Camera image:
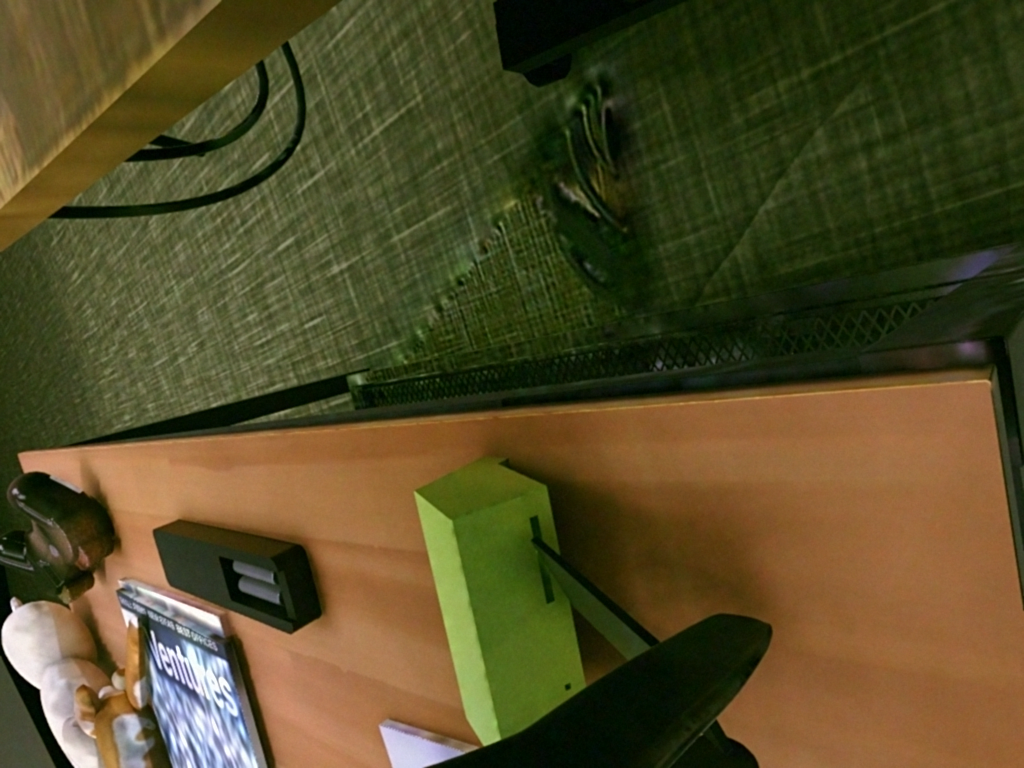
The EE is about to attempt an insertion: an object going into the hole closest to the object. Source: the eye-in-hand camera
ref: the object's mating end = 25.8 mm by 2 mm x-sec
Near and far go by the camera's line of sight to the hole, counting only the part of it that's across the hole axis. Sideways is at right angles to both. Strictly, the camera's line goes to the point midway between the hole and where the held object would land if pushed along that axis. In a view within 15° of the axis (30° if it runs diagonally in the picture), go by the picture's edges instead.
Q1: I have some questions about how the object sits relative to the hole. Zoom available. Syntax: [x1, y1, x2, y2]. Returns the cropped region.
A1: [470, 460, 660, 650]
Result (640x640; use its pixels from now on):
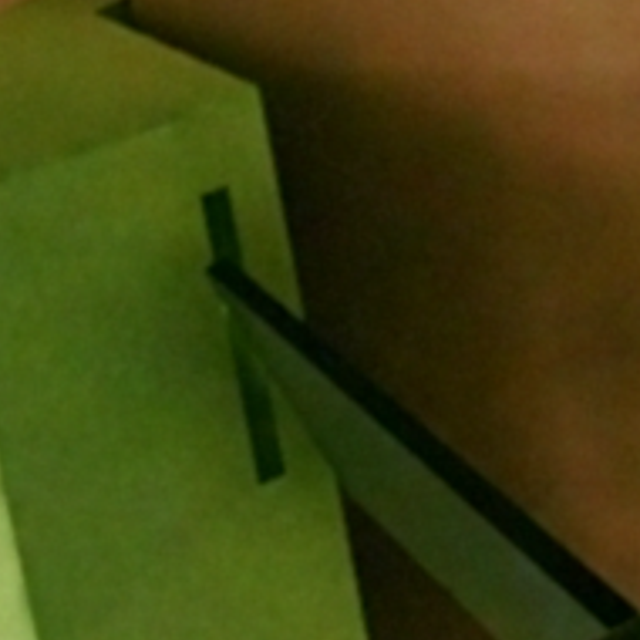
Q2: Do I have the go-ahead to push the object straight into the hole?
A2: No. Tilt the object's tail end 4° toward the top of the picture, pivoting on its leading end. Roll it 21° clockwise, as seen from its tail end. Move the object 3.3 mm nearer to the camera. Then slide it straight in.
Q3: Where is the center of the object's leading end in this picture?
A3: (279, 368)
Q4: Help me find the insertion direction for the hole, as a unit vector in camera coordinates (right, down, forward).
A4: [-0.41, -0.06, 0.91]
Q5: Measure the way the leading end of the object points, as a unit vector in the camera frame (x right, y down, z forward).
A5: [-0.36, -0.11, 0.93]
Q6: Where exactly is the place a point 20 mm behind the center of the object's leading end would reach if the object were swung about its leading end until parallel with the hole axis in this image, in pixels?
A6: (404, 456)
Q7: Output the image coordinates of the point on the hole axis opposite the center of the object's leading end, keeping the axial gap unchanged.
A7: (255, 345)
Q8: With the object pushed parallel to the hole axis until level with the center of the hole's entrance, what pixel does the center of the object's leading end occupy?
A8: (267, 360)
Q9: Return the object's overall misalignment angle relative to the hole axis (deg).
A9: 4°
